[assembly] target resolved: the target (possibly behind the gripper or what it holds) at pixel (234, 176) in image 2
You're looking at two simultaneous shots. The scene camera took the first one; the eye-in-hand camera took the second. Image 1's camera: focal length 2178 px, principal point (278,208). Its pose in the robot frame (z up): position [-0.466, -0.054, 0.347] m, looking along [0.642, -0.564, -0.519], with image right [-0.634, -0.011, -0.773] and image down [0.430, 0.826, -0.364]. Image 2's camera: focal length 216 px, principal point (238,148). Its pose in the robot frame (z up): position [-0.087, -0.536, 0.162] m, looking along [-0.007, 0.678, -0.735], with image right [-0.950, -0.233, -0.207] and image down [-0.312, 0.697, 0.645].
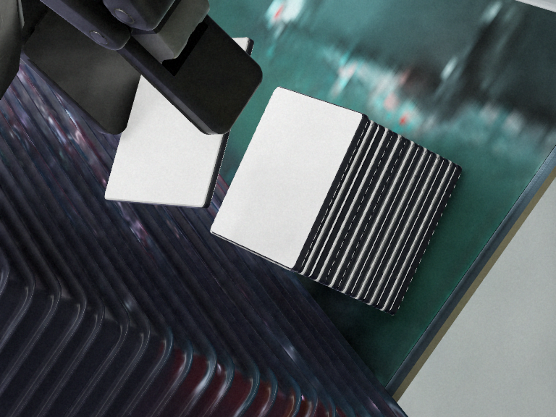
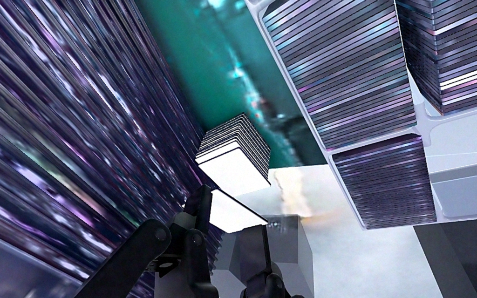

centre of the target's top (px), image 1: (284,174)
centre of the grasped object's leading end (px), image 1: (180,122)
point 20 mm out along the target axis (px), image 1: (226,146)
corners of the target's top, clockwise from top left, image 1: (276,84), (364,112), (292,271), (208,232)
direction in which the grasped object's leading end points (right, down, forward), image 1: [0.77, 0.28, 0.58]
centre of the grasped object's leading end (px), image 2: (224,211)
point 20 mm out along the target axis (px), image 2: (228,194)
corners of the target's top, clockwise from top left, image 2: (197,165), (239,147), (271,186), (230,198)
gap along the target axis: 35.5 mm
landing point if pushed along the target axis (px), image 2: (234,176)
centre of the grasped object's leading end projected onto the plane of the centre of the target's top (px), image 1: (285,173)
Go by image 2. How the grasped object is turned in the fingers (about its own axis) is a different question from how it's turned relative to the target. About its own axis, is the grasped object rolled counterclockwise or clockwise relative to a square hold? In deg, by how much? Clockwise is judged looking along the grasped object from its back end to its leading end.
0.0°
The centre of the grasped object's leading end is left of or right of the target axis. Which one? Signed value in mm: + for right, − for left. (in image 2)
0.4
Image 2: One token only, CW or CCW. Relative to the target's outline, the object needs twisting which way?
CW
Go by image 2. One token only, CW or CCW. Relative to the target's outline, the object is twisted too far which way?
CCW
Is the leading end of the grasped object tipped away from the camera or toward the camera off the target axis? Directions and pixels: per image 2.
toward
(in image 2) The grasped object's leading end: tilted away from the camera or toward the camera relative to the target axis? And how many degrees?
toward, 5.7°
